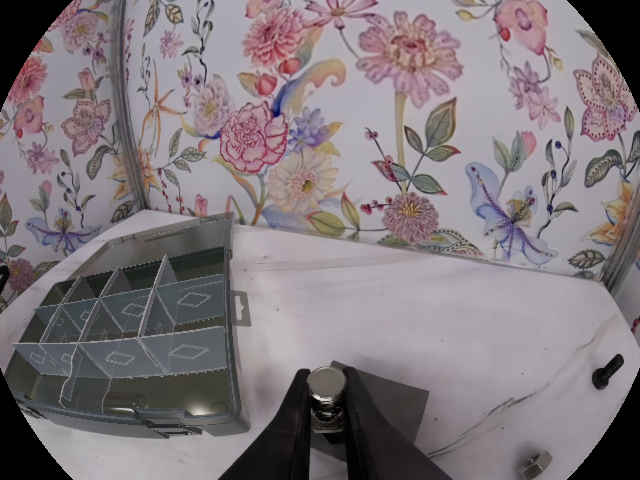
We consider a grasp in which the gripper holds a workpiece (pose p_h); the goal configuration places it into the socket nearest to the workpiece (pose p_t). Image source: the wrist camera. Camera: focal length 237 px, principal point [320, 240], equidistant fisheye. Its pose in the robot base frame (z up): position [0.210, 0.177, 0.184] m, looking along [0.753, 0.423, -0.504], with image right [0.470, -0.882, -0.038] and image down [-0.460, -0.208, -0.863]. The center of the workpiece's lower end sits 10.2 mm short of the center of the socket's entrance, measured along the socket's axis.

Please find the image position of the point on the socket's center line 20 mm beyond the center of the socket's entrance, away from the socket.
[344, 412]
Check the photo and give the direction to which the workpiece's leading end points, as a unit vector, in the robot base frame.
[0.05, 0.04, -1.00]
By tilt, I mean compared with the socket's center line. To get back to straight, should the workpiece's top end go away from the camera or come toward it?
Away
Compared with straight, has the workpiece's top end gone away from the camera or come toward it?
Toward
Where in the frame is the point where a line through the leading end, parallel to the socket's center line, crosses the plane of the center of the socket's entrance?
[327, 418]
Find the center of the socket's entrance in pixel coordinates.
[342, 422]
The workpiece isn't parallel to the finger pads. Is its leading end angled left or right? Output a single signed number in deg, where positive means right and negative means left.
0
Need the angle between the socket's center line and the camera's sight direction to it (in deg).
16 deg
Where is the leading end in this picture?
[326, 413]
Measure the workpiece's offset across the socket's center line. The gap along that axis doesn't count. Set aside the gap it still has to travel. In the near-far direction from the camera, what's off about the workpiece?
It's too far from the camera.
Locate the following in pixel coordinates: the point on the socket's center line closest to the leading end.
[343, 417]
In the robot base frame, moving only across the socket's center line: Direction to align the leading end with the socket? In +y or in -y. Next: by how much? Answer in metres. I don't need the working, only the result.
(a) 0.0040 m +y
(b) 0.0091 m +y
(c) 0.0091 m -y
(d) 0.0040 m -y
c
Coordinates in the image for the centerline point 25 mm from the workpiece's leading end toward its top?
[326, 400]
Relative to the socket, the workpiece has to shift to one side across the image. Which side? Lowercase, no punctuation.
right
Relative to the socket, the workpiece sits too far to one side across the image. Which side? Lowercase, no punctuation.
left
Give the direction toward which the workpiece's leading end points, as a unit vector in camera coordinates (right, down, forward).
[0.02, 0.83, 0.56]
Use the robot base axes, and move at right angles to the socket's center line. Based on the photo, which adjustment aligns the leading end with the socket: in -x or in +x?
+x
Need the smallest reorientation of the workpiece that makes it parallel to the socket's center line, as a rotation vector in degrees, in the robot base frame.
[-2, 3, 0]
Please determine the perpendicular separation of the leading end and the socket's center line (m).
0.0093 m
